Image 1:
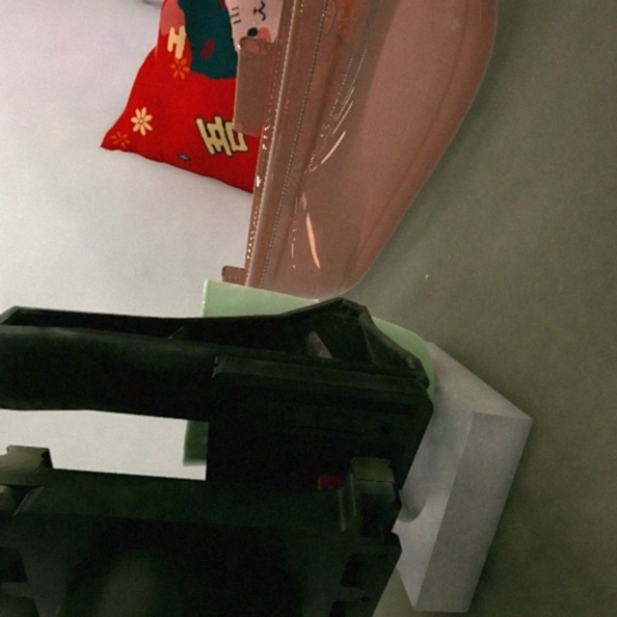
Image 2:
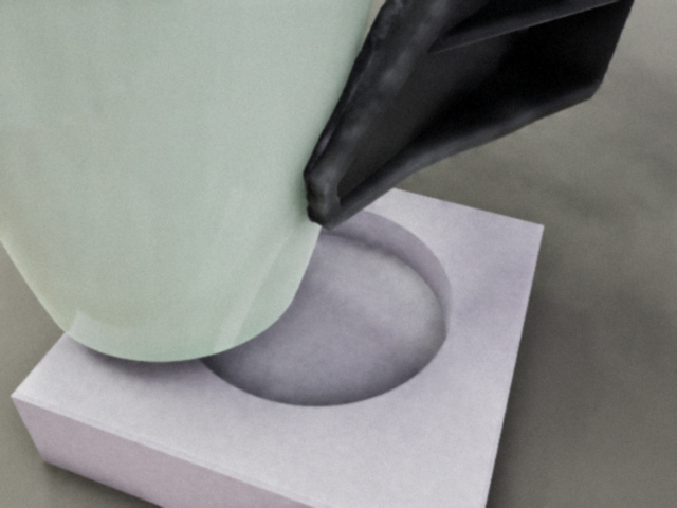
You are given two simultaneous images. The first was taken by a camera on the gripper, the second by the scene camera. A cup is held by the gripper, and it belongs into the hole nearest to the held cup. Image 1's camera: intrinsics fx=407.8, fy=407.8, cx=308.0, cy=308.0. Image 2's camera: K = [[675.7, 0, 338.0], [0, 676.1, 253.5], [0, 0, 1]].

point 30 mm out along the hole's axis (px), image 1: (344, 445)
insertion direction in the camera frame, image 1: [0.97, 0.16, 0.17]
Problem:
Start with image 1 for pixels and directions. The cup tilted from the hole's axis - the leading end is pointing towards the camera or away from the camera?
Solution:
away
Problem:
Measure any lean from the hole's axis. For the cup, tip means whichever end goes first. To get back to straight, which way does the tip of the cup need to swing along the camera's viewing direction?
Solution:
Toward the camera
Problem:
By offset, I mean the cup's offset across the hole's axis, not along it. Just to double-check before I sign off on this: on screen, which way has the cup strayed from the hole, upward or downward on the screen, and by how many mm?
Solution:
Upward, 31 mm
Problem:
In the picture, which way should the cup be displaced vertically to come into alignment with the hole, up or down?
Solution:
Down
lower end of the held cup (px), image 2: (176, 271)
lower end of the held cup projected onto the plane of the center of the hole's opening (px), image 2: (178, 281)
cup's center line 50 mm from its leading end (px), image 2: (155, 58)
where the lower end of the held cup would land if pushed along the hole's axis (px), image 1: (410, 387)
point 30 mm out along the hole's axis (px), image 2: (319, 184)
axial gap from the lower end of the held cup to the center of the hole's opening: 3 mm
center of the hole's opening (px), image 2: (316, 289)
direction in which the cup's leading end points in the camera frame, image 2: [-0.08, 0.77, 0.63]
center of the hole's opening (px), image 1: (402, 451)
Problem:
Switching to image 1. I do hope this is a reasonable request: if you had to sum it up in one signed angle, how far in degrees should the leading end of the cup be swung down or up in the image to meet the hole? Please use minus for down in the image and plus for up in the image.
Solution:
-3°
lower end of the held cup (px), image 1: (405, 387)
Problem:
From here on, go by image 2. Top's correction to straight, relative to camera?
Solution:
4° toward the camera.
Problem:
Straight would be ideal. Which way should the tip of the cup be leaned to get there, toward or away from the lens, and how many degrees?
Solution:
Away from the lens, 4°
